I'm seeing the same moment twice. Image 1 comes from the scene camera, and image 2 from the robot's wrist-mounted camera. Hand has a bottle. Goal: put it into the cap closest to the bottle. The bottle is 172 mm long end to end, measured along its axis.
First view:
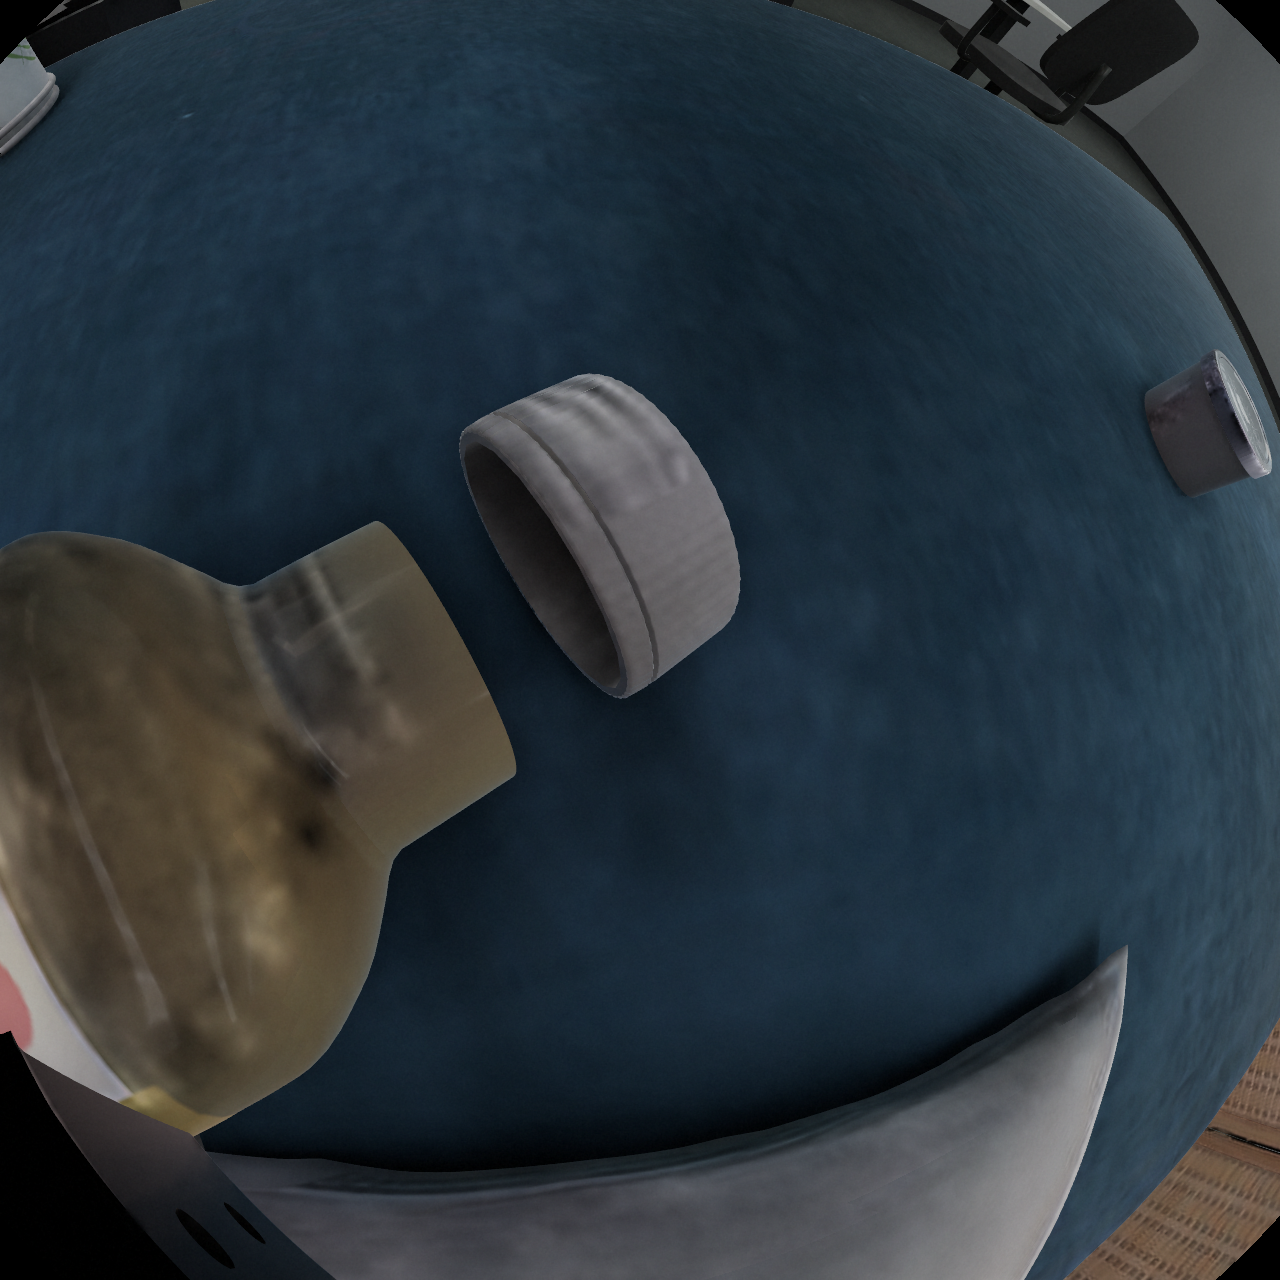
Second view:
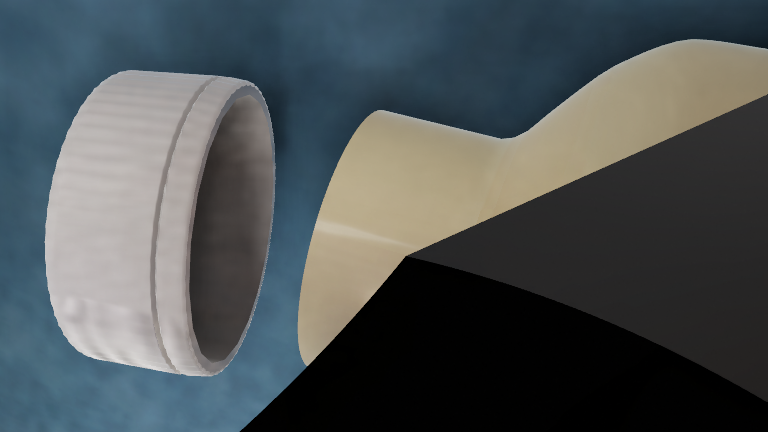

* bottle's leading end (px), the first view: (435, 653)
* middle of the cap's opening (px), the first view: (535, 568)
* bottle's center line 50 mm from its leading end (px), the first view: (105, 857)
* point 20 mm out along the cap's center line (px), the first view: (403, 652)
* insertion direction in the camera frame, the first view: [0.79, -0.54, 0.29]
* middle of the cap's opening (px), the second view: (236, 229)
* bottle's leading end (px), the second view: (351, 239)
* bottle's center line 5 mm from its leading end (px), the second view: (387, 249)
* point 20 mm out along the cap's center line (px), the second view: (380, 246)
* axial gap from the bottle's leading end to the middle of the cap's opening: 0.0166 m
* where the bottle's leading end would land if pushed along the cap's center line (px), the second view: (230, 224)
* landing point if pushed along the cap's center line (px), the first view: (548, 581)
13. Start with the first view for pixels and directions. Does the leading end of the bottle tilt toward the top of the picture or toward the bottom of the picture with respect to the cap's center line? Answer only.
down
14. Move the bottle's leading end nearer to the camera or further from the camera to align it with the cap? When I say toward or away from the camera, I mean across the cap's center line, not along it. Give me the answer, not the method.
further
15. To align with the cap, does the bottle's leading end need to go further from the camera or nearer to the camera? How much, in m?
further, 0.0026 m
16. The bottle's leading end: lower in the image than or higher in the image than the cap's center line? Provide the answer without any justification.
lower
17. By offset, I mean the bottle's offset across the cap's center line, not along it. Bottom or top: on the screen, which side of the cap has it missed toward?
bottom
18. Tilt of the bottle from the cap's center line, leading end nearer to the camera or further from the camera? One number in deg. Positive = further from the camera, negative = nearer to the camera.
10
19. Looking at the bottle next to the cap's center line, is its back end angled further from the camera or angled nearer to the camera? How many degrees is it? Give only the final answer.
nearer, 10°
